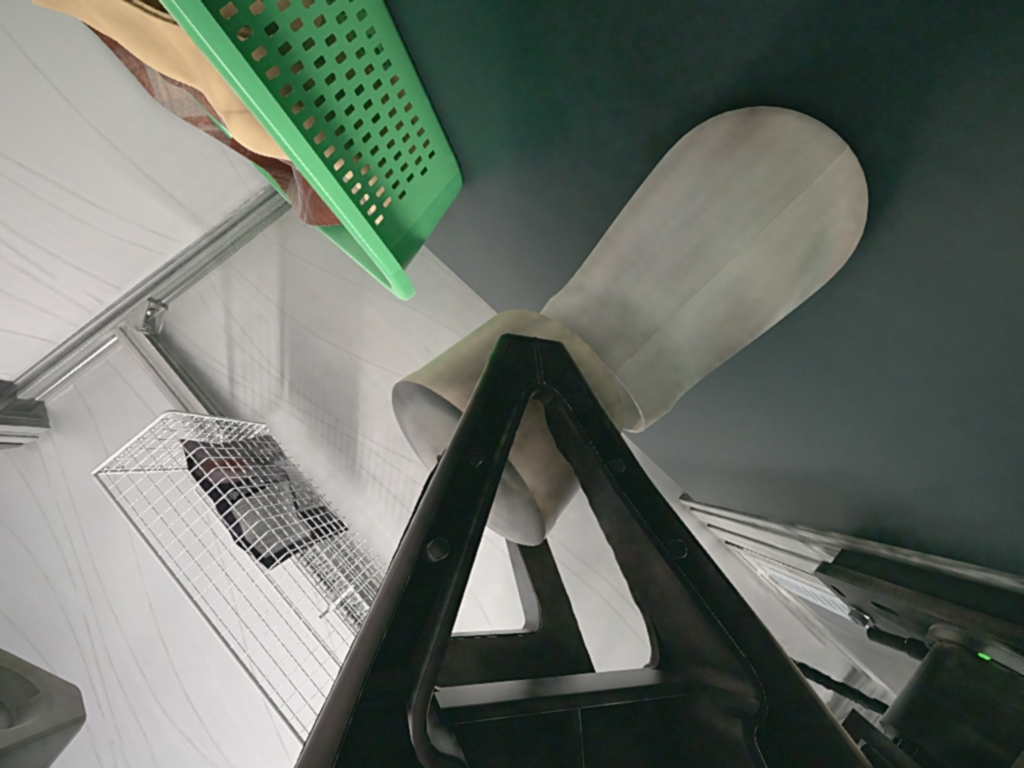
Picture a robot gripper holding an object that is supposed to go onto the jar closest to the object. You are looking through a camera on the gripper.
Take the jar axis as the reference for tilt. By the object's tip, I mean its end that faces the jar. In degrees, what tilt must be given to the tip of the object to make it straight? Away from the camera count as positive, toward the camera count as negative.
-23°
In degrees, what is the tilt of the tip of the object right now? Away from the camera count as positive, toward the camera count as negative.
+23°
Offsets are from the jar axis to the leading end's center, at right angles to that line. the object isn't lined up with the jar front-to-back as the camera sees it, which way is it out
forward, toward the camera
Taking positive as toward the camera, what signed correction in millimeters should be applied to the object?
-5.6 mm
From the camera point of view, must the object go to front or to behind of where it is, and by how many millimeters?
To behind, 5.6 mm
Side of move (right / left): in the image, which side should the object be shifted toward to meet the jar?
Right
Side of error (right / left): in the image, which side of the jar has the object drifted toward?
Left
